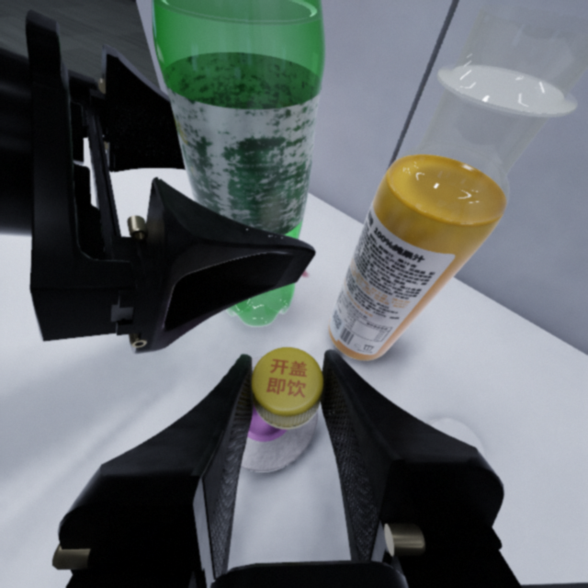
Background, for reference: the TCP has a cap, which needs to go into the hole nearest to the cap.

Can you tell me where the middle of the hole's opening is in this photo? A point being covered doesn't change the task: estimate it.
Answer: (265, 407)
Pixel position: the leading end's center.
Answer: (286, 393)
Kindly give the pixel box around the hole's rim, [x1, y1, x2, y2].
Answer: [239, 381, 290, 435]
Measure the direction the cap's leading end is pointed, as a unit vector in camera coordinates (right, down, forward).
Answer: [-0.04, 0.67, 0.74]
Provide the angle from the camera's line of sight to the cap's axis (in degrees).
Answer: 22
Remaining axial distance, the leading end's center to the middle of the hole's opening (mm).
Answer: Hard to tell from nearly end-on: roughly 43 to 63 mm. A look from the side would settle it.
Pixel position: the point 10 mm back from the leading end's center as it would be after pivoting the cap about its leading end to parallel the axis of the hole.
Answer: (288, 387)
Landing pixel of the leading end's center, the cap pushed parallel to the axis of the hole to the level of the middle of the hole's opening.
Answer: (282, 417)
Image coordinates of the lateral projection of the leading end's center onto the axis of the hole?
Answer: (263, 379)
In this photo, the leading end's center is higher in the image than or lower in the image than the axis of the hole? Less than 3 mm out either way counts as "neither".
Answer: Lower
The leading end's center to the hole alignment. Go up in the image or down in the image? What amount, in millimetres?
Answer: 6.2 mm up
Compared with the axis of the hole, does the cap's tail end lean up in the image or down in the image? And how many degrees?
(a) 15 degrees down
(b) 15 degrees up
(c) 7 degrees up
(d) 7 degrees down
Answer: c
